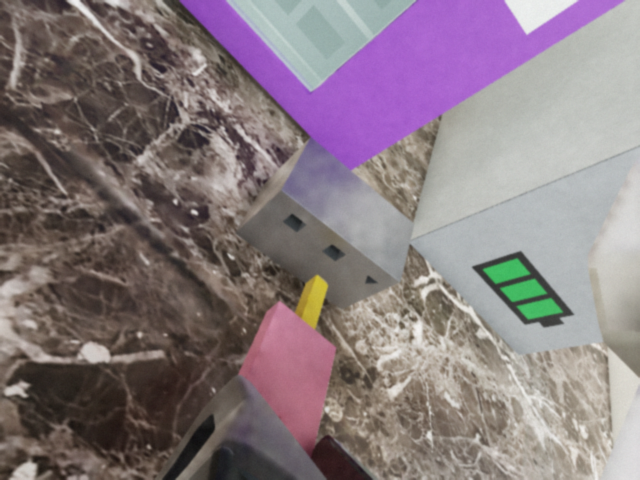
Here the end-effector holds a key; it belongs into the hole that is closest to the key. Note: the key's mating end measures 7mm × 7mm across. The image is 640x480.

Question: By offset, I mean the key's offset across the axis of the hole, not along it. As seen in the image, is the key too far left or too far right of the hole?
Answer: Too far left

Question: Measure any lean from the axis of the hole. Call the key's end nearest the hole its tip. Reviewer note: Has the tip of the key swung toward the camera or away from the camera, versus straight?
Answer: The tip has swung 19° away from the camera.

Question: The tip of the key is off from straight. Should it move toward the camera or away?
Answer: toward

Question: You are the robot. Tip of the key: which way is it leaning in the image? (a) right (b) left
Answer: b

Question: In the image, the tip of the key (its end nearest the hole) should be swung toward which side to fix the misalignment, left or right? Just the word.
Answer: right

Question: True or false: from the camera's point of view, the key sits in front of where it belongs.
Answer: False
